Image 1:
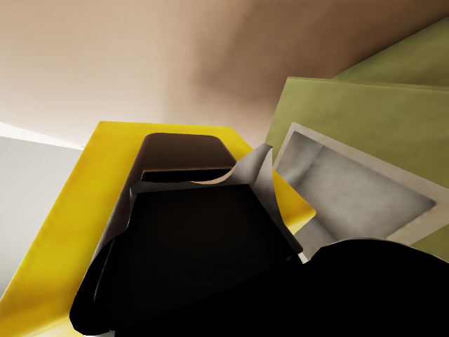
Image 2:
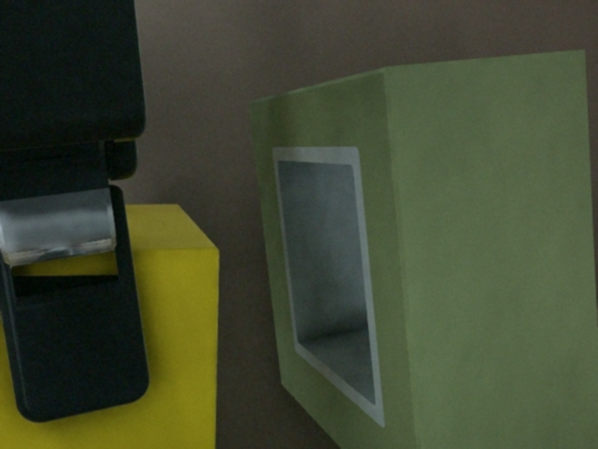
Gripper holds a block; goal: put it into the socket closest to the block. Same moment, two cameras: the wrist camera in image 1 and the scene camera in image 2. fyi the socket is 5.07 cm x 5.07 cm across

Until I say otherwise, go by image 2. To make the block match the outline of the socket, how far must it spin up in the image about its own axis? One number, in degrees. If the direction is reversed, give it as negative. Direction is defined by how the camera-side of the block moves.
5.1
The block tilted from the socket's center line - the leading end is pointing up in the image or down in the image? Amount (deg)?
7.2° down
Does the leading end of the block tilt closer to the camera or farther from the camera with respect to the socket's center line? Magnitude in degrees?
1.4° farther
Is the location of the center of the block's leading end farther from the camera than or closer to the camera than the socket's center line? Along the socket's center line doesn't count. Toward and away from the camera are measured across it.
closer
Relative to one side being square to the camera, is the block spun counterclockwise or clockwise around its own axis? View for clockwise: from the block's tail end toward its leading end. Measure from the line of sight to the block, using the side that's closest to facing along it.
clockwise
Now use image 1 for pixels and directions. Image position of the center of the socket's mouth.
[306, 198]
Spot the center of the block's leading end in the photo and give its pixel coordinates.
[240, 197]
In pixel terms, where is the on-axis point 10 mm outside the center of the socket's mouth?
[291, 201]
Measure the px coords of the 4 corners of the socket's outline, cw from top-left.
[294, 130], [439, 202], [321, 280], [263, 197]
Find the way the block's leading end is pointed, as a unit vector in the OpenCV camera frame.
[0.89, -0.10, 0.44]
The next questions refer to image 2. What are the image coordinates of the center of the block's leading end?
[195, 330]
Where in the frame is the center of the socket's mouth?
[320, 268]
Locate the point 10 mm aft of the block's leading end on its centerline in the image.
[149, 333]
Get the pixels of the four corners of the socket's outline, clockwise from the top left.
[277, 160], [352, 164], [376, 407], [297, 342]
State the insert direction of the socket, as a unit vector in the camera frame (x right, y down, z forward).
[0.94, -0.15, 0.31]
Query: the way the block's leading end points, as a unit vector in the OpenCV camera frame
[0.95, -0.02, 0.32]
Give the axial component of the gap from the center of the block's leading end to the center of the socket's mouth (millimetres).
31.8
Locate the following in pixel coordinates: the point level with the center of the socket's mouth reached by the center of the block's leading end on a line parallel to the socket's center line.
[328, 303]
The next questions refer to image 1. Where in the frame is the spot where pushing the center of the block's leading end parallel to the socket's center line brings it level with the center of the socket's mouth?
[292, 191]
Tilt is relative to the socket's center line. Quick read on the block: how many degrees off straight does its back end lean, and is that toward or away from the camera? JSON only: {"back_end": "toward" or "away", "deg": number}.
{"back_end": "toward", "deg": 5.0}
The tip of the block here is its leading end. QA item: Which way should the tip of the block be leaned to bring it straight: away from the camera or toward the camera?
The tip should be leaned 5.0° toward the camera.
